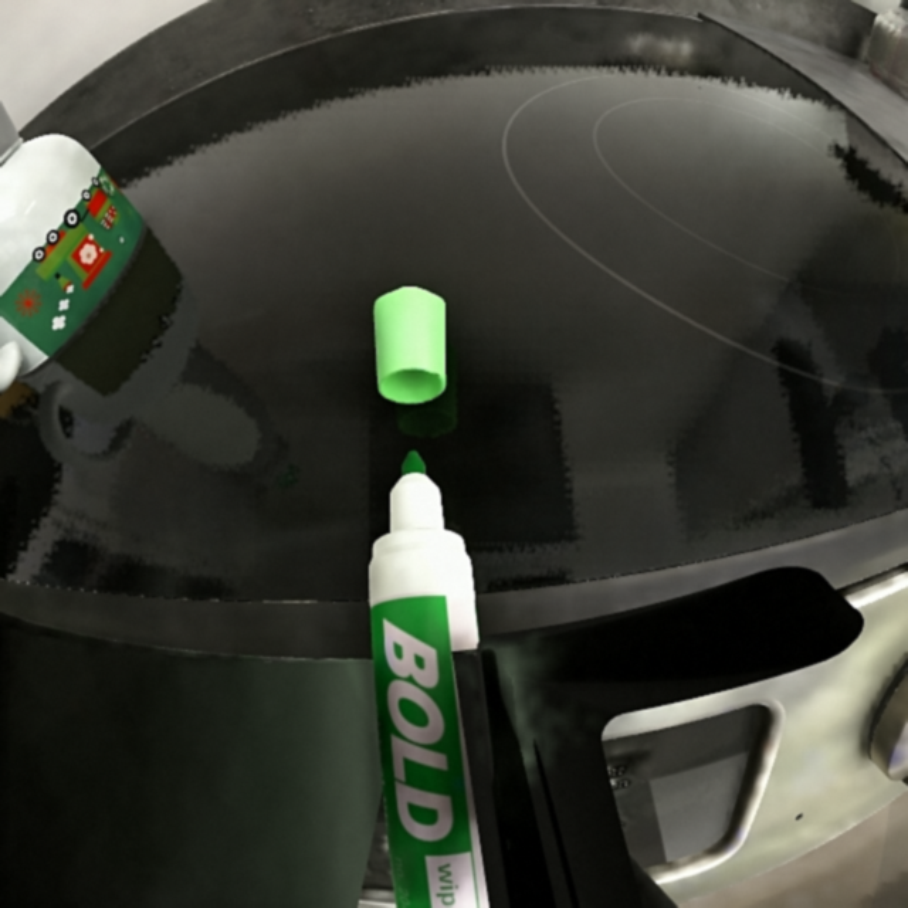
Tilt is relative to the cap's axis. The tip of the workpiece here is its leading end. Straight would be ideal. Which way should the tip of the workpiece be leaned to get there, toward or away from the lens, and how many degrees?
Toward the lens, 9°
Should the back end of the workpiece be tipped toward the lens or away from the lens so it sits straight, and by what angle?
Away from the lens, 9°
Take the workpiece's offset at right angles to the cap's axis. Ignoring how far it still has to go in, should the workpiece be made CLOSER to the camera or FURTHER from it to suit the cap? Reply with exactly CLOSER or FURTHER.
FURTHER
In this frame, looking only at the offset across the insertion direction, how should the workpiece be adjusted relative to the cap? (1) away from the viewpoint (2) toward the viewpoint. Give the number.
1
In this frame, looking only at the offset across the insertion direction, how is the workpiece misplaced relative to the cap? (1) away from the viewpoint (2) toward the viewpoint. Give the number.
2
